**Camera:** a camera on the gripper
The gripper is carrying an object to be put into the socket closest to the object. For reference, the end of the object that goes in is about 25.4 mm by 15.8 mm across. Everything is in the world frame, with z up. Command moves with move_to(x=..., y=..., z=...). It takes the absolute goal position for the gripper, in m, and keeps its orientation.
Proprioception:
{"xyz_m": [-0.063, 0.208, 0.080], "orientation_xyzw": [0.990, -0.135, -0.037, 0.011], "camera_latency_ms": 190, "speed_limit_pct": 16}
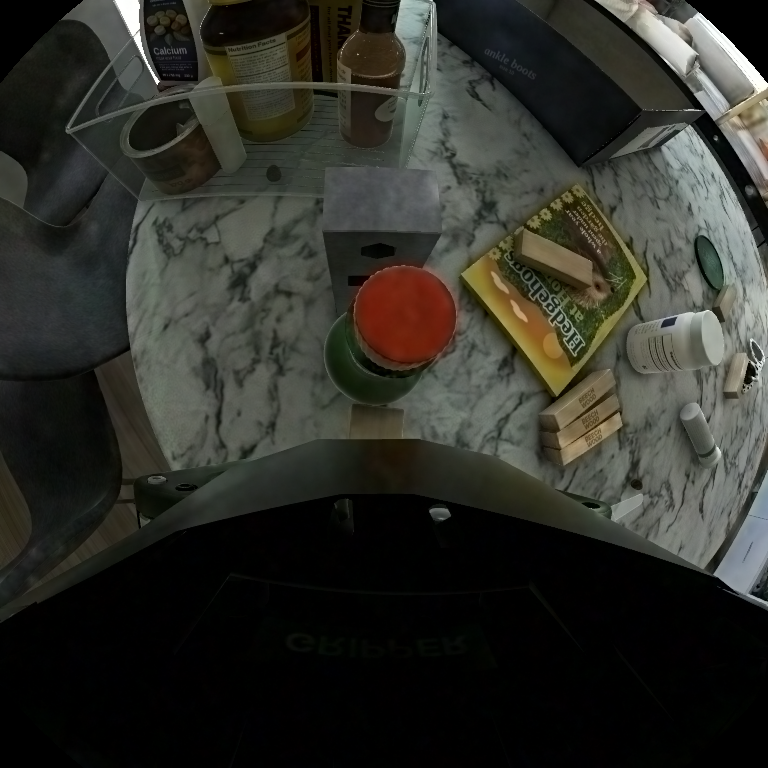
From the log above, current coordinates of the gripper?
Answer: [-0.063, 0.208, 0.080]

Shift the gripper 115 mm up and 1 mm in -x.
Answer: move_to(x=-0.064, y=0.208, z=0.195)

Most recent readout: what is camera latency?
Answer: 190 ms
